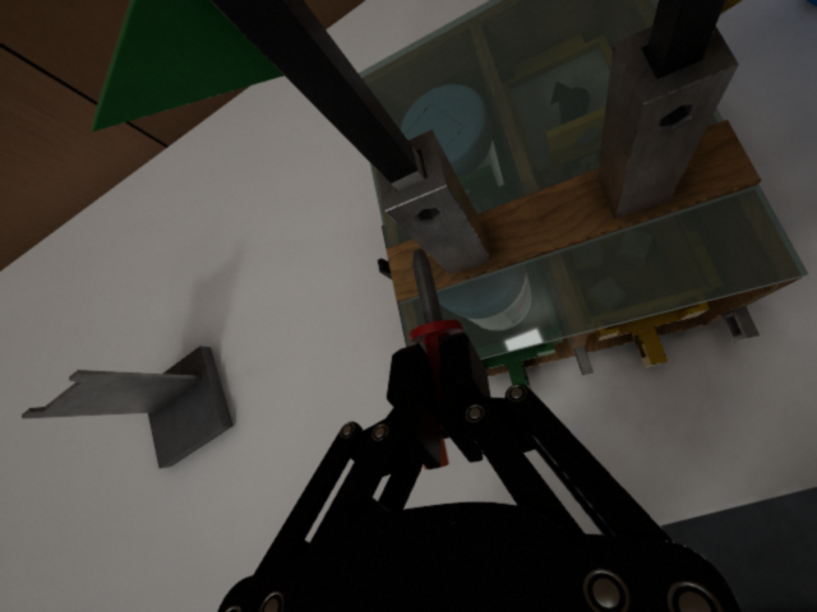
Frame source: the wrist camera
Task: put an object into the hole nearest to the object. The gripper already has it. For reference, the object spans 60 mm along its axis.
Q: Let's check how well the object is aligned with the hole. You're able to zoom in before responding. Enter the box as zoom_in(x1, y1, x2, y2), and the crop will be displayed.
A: zoom_in(320, 180, 490, 350)
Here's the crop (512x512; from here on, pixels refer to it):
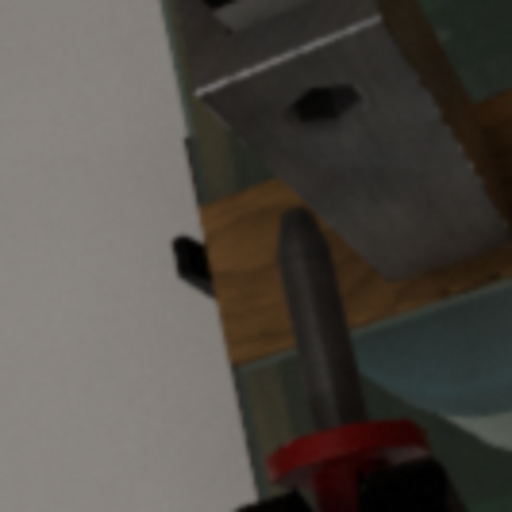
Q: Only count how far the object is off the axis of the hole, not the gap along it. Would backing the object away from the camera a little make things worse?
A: Yes
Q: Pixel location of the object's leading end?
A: (294, 212)
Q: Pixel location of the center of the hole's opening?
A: (326, 108)
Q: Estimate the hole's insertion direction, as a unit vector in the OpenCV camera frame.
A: [-0.20, -0.93, 0.29]
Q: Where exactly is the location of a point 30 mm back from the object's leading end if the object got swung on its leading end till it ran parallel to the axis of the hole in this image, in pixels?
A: (353, 468)
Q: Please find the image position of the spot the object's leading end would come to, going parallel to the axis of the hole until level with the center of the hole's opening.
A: (282, 161)
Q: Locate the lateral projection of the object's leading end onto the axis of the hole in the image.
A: (340, 162)
